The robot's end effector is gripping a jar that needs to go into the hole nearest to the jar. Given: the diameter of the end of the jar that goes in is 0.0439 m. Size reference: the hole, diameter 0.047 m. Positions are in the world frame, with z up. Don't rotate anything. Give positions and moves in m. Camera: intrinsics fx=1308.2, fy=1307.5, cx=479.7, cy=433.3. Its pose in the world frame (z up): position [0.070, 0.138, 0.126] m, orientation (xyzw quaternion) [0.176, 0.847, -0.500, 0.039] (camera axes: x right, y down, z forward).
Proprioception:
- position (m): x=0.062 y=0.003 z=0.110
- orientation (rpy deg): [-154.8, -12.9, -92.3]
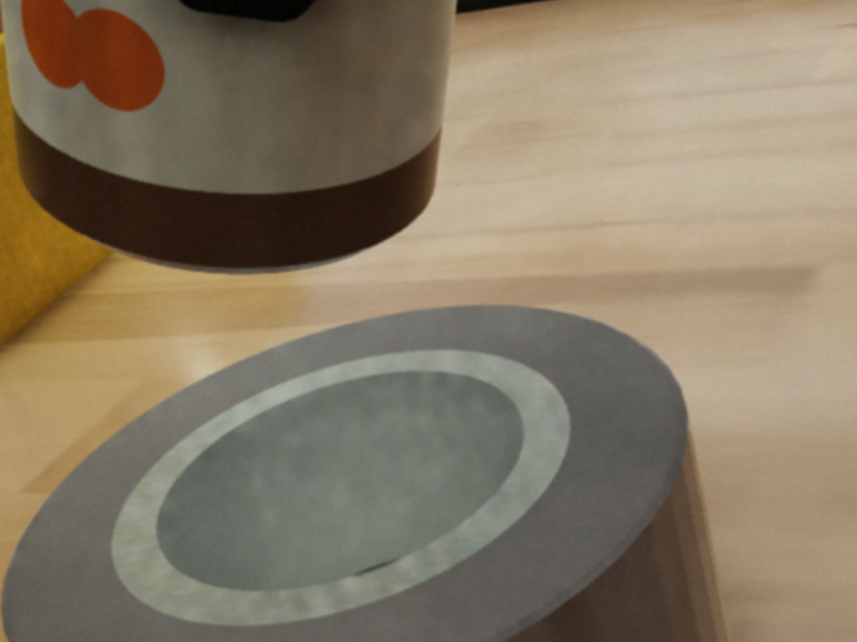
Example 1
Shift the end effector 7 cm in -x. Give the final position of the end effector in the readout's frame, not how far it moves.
x=-0.008 y=0.003 z=0.110
